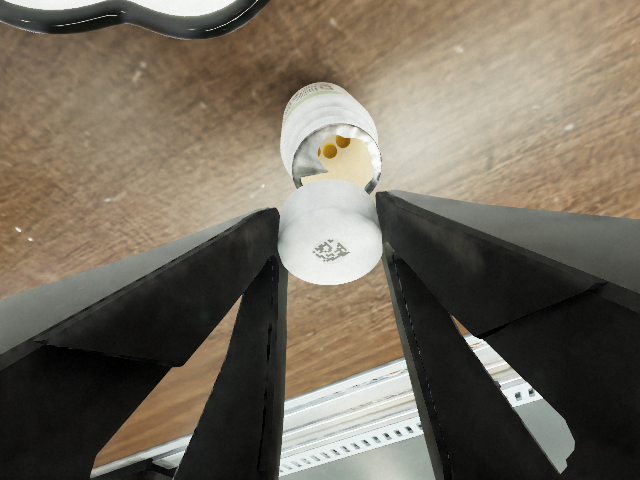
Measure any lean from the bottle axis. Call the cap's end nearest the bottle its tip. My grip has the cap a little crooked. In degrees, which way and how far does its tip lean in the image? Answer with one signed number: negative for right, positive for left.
-5°
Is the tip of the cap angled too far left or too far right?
Too far right
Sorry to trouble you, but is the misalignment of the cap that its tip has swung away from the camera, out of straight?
No
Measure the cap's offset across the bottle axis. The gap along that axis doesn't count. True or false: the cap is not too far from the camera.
False
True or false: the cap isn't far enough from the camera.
False
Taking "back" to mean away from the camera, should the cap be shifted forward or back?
forward
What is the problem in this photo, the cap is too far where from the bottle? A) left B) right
A
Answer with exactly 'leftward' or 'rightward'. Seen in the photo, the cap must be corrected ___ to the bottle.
rightward
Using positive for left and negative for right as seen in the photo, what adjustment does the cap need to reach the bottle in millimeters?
-5 mm
